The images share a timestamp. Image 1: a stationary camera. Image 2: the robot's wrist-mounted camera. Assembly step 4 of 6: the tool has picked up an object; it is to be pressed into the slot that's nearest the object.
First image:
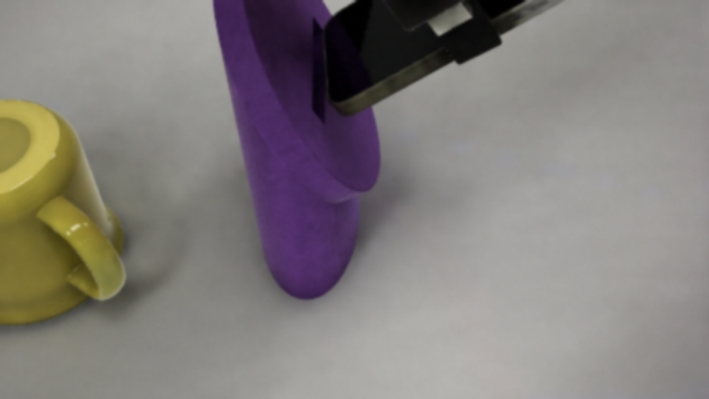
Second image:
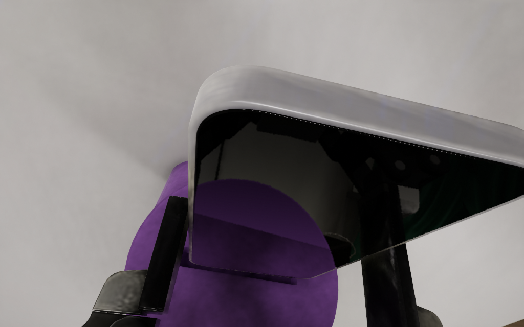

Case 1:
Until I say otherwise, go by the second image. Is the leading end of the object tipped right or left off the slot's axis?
right

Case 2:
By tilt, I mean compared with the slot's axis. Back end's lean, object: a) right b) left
b

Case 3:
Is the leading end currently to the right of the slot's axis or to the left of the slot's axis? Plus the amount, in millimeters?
right, 5 mm

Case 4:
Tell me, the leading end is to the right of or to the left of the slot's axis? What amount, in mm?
right, 5 mm

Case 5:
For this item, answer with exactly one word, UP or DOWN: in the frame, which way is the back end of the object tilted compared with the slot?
DOWN

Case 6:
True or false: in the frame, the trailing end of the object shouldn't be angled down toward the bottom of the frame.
True

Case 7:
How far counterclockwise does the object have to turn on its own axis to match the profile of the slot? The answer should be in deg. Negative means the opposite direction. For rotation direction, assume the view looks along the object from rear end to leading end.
-1.2

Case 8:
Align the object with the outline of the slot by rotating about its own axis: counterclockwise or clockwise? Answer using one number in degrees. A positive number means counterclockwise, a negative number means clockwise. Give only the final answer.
-1.2
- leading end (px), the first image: (328, 70)
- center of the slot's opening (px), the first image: (318, 68)
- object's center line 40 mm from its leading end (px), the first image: (397, 30)
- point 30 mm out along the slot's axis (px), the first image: (371, 43)
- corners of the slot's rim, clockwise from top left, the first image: (313, 16), (324, 31), (324, 125), (312, 109)
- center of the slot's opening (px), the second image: (240, 266)
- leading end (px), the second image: (250, 264)
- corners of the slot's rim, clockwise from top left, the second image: (181, 246), (297, 266), (297, 285), (176, 265)
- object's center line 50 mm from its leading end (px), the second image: (270, 245)
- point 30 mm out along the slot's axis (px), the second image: (251, 252)
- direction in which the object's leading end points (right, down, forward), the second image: [-0.21, 0.48, 0.85]
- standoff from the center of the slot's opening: 6 mm
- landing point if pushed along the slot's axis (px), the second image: (248, 266)
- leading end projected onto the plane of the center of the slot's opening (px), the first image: (319, 75)
